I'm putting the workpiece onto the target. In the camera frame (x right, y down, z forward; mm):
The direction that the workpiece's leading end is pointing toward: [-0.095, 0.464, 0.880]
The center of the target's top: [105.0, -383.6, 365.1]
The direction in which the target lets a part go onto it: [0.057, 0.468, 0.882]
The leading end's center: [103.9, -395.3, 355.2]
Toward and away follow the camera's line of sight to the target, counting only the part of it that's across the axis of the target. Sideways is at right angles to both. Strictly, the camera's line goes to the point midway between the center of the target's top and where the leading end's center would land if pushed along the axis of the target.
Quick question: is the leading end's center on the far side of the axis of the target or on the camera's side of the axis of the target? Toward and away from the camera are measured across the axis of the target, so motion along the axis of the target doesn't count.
far side
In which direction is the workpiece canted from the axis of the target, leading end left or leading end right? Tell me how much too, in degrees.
left, 9 degrees
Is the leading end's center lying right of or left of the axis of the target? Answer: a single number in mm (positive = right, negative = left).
-1.4
